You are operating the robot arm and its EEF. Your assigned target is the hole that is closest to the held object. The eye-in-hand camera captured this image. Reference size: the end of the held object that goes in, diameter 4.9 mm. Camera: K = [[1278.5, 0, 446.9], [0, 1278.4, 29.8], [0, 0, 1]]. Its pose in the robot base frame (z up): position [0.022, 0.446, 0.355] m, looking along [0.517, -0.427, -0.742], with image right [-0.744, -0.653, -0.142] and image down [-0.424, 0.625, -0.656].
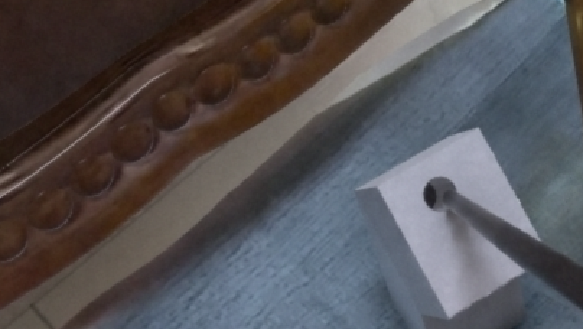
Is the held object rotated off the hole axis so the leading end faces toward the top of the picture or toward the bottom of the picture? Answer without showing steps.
Up

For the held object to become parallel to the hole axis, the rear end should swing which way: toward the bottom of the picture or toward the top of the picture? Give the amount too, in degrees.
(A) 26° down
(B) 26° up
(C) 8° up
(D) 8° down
C

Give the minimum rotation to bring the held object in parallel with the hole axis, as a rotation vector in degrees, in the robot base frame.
[8, 3, 6]

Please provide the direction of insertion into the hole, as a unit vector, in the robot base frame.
[0.62, -0.14, -0.77]

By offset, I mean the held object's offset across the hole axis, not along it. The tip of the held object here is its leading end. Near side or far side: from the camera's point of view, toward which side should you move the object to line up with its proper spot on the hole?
Near side

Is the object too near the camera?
No

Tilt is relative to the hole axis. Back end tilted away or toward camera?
toward

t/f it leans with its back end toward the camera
true

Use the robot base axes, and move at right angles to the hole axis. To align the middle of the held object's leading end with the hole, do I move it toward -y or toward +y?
+y

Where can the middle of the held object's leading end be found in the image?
[450, 198]

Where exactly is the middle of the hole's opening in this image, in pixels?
[440, 194]

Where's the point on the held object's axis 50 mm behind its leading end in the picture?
[489, 225]

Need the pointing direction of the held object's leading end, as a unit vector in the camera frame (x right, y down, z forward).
[-0.17, 0.01, 0.98]

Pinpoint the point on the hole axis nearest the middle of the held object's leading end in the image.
[441, 194]

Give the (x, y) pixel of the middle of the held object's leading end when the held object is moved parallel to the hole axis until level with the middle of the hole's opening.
[449, 198]

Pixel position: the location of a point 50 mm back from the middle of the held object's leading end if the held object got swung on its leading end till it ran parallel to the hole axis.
[508, 191]

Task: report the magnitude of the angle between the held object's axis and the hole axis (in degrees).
10°
